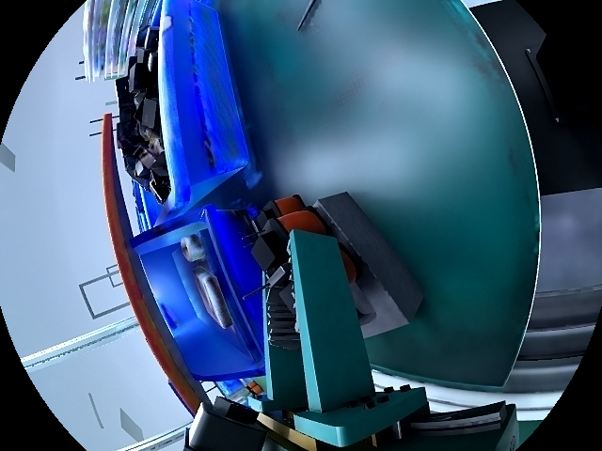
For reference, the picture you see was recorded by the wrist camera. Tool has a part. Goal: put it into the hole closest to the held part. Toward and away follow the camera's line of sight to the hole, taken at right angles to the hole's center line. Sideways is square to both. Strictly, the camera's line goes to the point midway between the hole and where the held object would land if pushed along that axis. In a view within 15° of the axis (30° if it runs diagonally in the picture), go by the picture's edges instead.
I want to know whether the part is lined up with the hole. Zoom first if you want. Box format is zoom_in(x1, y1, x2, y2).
zoom_in(140, 150, 420, 430)
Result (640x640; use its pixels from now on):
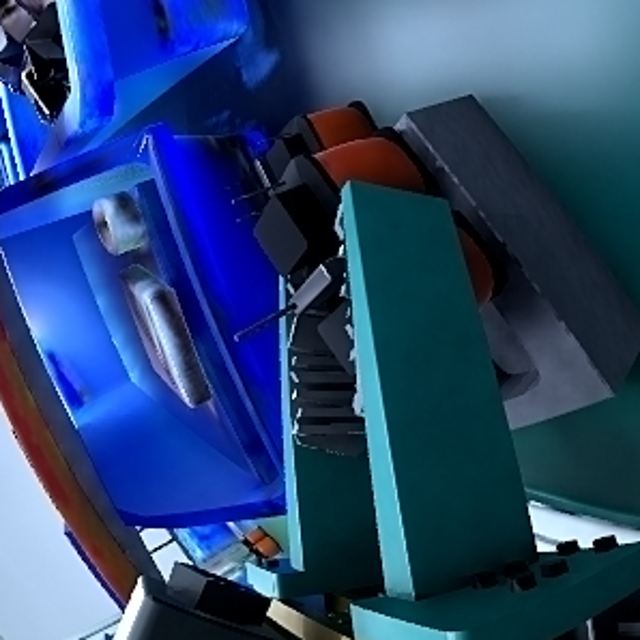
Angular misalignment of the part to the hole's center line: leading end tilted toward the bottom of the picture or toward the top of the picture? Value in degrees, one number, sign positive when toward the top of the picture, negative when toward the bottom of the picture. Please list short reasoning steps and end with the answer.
Leading end at [420, 227]
50 mm back along its center line: [268, 312]
If it were straight, that would be at [266, 310]
The difference has a component of 3.4 px toward the bottom of the picture
At about 4.81 px/mm, that's 3.4 / 4.81 = 0.7 mm
Its tail end leans asin(0.7 / 50) = 1° that way, so its leading end points toward the top of the picture
Answer: 1
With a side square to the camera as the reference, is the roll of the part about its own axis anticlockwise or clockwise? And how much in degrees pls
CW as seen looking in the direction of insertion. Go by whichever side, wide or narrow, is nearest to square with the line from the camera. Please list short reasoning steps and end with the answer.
Across its leading end, its midline runs from [363, 152] to [479, 305]
Square to the camera, that would run from [370, 143] to [469, 311]
So it's rolled about 9° anticlockwise
Answer: 9 deg anticlockwise
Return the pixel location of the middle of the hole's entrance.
[458, 325]
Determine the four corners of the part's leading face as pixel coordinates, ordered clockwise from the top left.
[387, 118], [515, 282], [448, 325], [341, 181]
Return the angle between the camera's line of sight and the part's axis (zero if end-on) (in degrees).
45
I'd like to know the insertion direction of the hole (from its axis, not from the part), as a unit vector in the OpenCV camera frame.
[0.69, -0.27, 0.67]
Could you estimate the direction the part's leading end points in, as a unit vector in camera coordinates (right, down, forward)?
[0.69, -0.28, 0.67]
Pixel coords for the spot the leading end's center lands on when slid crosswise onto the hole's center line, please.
[449, 333]
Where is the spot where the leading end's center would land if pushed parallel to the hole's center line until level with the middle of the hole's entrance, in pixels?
[431, 220]
